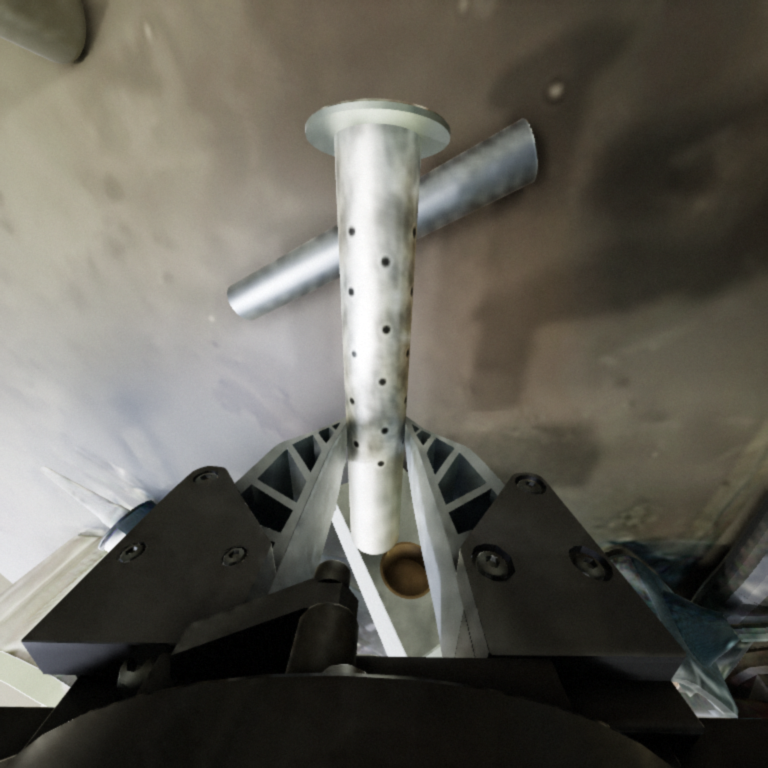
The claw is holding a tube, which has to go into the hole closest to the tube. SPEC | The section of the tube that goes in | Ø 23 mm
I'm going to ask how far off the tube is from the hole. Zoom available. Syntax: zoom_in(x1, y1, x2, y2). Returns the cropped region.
zoom_in(220, 340, 490, 610)
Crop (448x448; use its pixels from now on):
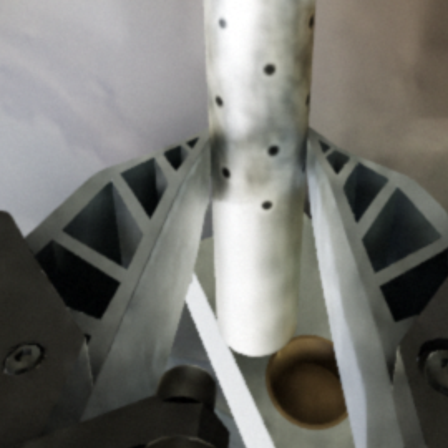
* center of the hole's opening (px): [311, 378]
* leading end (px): [257, 318]
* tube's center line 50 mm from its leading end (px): [258, 176]
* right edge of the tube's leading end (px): [297, 322]
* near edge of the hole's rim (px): [310, 424]
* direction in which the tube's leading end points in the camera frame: [-0.02, 0.91, 0.41]
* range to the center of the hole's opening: 16.9 cm
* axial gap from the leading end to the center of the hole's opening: 21 mm
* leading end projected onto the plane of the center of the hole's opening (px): [255, 363]

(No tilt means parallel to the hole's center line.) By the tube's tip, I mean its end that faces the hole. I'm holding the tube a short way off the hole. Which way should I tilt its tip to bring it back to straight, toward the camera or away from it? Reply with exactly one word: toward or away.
away

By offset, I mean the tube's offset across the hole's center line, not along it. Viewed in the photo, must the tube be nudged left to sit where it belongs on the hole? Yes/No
No

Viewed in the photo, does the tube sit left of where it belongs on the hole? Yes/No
Yes

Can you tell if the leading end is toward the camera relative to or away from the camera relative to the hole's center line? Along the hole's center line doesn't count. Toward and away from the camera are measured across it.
away

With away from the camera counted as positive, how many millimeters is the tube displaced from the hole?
2 mm
